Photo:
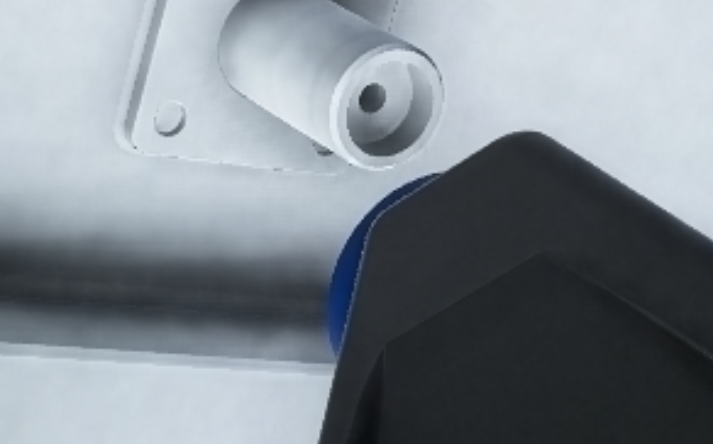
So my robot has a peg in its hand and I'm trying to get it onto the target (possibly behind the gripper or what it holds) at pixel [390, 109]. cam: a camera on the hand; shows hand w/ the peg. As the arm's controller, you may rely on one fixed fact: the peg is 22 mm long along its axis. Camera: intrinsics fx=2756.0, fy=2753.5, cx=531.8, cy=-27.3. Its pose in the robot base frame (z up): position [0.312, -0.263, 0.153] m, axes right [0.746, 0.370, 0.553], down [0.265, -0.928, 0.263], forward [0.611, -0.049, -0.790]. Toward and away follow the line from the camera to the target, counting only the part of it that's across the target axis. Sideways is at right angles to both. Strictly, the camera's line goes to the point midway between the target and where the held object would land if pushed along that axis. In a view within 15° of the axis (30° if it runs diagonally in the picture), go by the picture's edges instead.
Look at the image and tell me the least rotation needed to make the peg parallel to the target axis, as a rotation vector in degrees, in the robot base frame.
[4, 5, 0]
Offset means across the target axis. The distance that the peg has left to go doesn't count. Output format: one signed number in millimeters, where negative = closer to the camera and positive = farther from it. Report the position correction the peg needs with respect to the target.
4.0
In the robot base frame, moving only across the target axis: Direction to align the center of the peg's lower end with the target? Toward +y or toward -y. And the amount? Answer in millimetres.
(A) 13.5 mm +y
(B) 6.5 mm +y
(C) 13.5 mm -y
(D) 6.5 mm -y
B
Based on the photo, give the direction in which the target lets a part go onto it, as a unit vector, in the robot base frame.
[0.00, 0.00, -1.00]
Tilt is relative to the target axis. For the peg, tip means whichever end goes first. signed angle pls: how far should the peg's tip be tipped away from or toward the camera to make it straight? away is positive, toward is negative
-6°
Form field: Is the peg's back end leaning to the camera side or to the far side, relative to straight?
The back end leans 6° to the camera side.
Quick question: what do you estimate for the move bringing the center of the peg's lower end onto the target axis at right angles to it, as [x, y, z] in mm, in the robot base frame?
[5.6, 6.5, 0.0]
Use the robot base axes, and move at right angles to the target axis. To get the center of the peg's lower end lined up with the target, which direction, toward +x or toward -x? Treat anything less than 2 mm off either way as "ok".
+x
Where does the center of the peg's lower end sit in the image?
(437, 292)
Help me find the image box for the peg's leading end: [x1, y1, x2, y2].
[323, 168, 546, 414]
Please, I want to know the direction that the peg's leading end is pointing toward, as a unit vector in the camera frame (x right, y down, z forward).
[-0.50, -0.18, 0.84]
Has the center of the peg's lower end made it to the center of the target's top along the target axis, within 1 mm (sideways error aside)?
no
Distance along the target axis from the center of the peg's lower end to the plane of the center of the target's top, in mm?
18.3 mm
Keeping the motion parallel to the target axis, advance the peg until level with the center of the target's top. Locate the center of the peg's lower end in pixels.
(280, 186)
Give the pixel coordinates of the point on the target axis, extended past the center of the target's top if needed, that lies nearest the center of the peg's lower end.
(555, 205)
